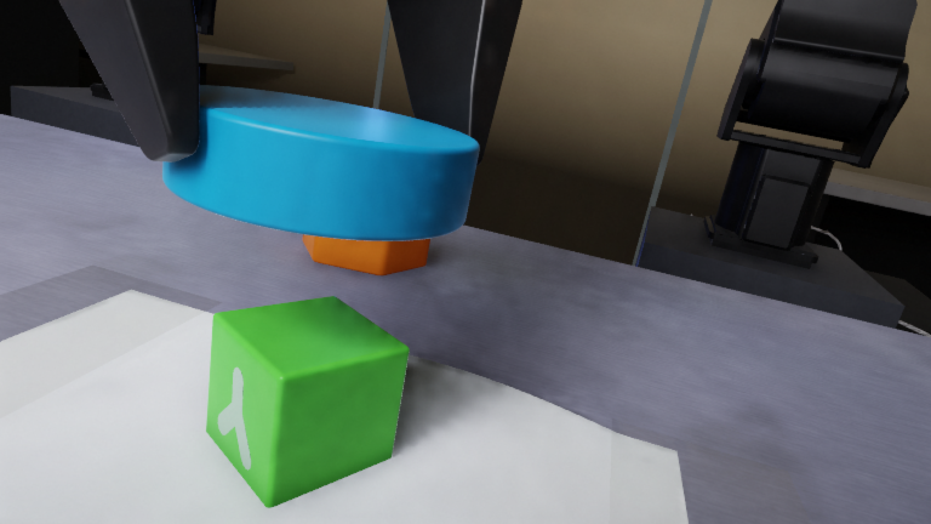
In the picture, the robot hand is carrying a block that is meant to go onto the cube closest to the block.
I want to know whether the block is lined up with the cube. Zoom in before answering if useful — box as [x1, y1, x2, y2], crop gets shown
[100, 10, 600, 510]
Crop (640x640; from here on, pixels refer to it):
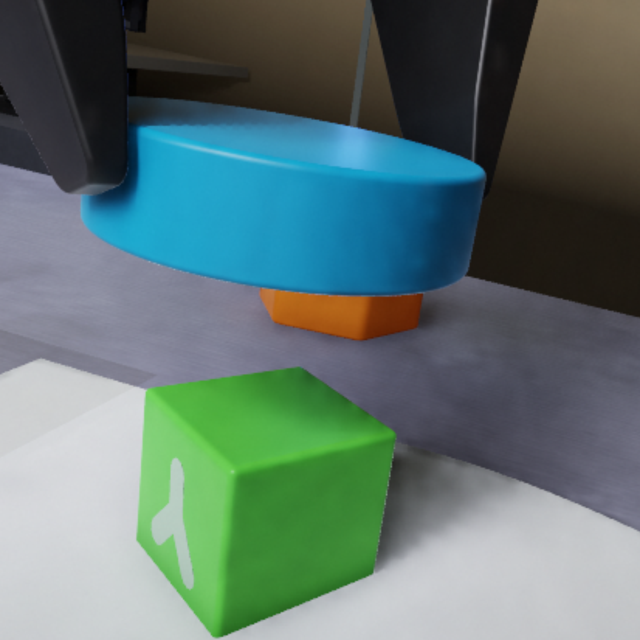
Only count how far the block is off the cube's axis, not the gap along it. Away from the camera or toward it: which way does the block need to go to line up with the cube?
toward
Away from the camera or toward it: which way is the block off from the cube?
away
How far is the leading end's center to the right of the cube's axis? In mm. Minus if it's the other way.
-0.8
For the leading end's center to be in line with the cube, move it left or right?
Right
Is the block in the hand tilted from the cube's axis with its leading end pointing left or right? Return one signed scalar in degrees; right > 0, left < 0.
-0.7
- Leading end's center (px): (285, 237)
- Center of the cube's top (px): (272, 409)
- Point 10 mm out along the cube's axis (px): (279, 345)
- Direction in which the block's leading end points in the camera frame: [-0.19, 0.94, 0.30]
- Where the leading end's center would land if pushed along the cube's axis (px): (267, 402)
